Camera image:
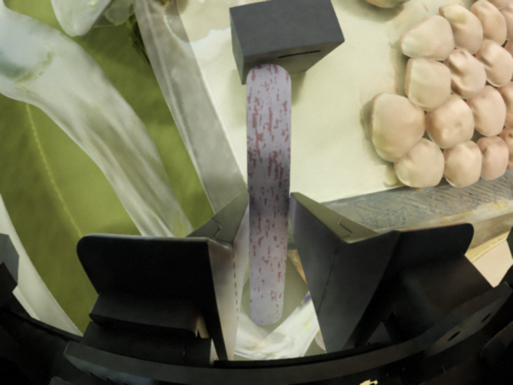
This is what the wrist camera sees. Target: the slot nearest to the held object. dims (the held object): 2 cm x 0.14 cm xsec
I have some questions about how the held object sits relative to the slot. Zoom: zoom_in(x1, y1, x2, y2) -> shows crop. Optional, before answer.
zoom_in(160, 30, 370, 240)
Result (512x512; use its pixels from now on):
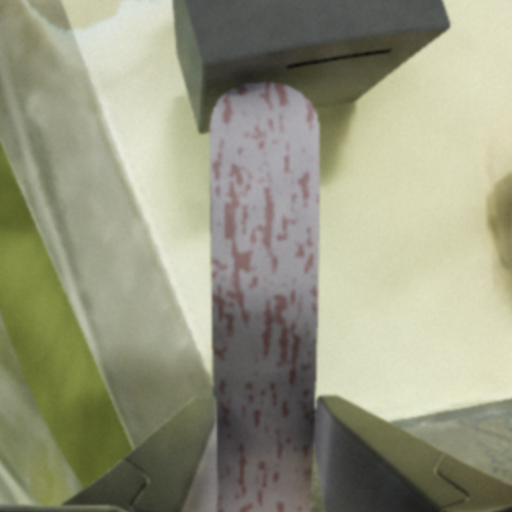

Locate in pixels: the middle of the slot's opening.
(340, 57)

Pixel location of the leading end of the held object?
(264, 82)

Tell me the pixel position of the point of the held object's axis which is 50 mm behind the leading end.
(265, 349)

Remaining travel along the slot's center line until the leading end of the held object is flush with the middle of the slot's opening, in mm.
2 mm

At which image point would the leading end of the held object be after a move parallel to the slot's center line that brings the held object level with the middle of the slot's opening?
(261, 71)

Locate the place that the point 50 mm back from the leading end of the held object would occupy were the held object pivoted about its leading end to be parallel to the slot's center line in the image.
(331, 342)

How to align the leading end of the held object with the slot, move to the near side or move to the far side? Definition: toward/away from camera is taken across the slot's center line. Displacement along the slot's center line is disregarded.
Far side

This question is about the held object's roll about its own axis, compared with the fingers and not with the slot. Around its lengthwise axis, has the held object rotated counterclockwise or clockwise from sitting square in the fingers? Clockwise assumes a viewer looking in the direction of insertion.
Clockwise

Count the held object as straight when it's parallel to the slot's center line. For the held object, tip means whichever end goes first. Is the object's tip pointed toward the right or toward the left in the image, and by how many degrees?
Toward the right, 14°

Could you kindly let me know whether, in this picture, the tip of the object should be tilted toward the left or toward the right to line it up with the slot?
The tip should be tilted toward the left.

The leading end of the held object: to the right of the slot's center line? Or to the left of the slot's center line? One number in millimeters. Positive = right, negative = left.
-15

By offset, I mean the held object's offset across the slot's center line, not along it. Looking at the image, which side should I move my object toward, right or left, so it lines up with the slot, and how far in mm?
Right, 15 mm

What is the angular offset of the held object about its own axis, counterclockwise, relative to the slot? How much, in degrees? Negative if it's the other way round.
-2
